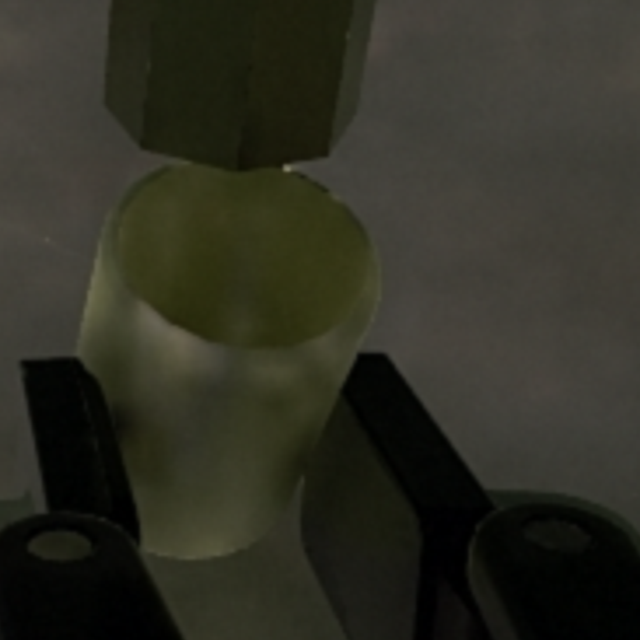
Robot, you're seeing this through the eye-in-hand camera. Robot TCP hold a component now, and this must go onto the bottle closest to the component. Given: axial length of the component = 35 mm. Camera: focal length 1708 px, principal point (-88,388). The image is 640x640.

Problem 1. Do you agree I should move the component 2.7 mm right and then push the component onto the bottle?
No. That move goes the wrong way. Tilt the component's back end 5° right and 16° toward the camera, pivoting on its leading end. Move the component 2.7 mm left. Then guide it straight on.
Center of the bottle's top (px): (228,109)
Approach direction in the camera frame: [0.00, -0.79, -0.61]
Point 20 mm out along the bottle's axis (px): (204,306)
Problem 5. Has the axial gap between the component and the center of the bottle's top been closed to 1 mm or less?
No
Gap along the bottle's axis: 13.6 mm
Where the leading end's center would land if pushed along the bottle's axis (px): (262,111)
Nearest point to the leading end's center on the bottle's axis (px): (212,247)
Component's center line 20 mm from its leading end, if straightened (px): (219,426)
